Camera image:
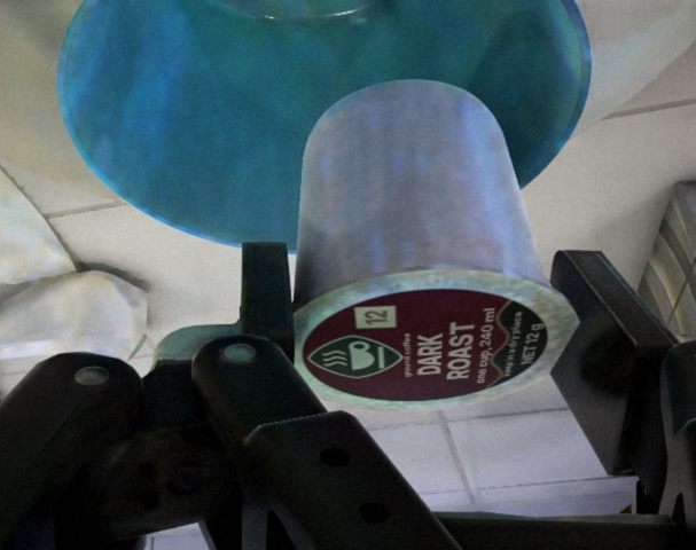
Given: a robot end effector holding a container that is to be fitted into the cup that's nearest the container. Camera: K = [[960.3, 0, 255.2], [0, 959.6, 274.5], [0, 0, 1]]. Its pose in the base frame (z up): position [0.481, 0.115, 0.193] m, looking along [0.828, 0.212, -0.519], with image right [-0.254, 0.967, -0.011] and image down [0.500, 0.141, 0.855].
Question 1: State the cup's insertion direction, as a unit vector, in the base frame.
[0.00, 0.00, -1.00]
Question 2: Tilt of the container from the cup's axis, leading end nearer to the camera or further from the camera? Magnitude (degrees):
Further, 1°
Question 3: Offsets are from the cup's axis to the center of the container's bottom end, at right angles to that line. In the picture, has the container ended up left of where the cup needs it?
No
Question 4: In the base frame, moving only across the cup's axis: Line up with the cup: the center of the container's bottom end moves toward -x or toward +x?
-x
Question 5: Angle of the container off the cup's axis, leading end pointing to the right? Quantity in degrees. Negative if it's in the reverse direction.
-1
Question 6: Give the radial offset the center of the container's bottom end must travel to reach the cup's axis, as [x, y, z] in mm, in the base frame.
[-1.1, -16.6, 0.0]
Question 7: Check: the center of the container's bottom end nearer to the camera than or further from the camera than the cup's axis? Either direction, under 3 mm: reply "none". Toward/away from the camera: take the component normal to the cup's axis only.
Further
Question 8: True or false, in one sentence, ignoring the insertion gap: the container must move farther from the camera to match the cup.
False, it must not move farther from the camera.
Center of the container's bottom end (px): (400, 138)
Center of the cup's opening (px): (320, 116)
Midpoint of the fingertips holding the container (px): (412, 291)
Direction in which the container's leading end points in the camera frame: [0.00, -0.85, 0.53]
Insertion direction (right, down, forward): [0.01, -0.85, 0.52]
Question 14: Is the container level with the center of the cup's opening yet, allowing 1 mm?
Yes
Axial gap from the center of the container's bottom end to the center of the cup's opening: 1 mm
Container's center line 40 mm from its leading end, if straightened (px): (416, 321)
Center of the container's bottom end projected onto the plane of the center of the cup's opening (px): (400, 135)
